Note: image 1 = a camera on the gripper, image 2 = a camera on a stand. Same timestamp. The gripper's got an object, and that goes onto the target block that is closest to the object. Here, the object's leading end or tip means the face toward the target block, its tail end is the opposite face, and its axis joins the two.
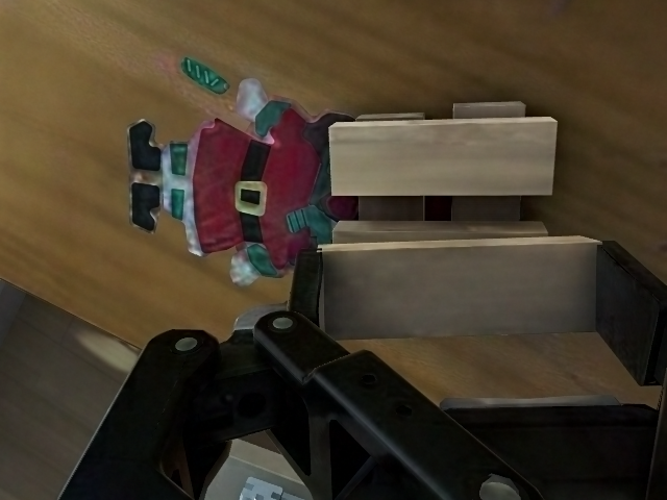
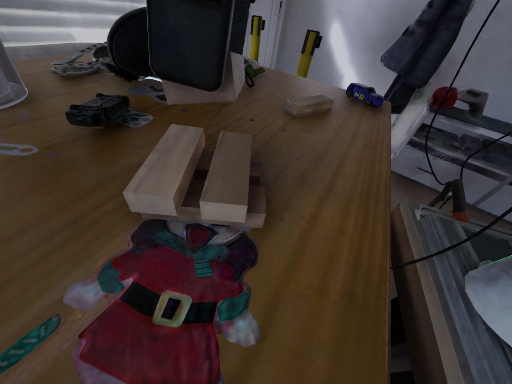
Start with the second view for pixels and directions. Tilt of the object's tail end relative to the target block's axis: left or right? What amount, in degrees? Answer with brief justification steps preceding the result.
Leading end at x=218, y=89
10 mm back along its center line: x=215, y=67
If it were straight, that would be at x=218, y=67
The difference has a component of 3.4 px left
At about 2.12 px/mm, that's 3.4 / 2.12 = 1.6 mm
Its tail end leans asin(1.6 / 10) = 9° that way, so its leading end points right
Answer: left, 9°
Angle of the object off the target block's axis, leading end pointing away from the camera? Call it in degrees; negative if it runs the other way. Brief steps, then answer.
Leading end at x=218, y=89
10 mm back along its center line: x=215, y=67
If it were straight, that would be at x=218, y=67
The difference has a component of 1.1 px away from the camera
At about 0.55 px/mm, that's 1.1 / 0.55 = 2.0 mm
Its tail end leans asin(2.0 / 10) = 12° that way, so its leading end points towards the camera
Answer: -12
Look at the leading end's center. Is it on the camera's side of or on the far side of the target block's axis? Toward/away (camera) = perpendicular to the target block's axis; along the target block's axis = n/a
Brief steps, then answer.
The second view: leading end at x=218, y=89, target block at x=231, y=160
The first view: leading end at x=449, y=281, target block at x=436, y=264
Let g be the gap along the axis, d the offset away from the second view's camera, and s the offset to the right in the second view
s ≈ -8.5 mm
In the second view it looks 35.4 mm out along the axis: 0.81 g + 0.58 d + 0.02 s = 35.4
In the first view it looks 3.9 mm across the axis (right is positive): 0.99 d + 0.15 s = 3.9
Solving: g = 40.2 mm, d = 5.2 mm
Answer: far side
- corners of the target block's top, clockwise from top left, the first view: x=331, y=229, x=549, y=231, x=544, y=299, x=334, y=293
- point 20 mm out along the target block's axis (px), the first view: x=435, y=284
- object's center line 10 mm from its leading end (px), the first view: x=456, y=288
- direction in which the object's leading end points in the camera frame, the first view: [0.01, -0.13, 0.99]
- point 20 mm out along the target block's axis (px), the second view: x=233, y=132
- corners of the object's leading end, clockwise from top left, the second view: x=167, y=105, x=209, y=83, x=245, y=81, x=235, y=101
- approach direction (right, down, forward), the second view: [-0.13, 0.71, 0.69]
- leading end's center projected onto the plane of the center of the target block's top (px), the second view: x=218, y=155
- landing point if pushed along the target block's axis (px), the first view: x=449, y=240
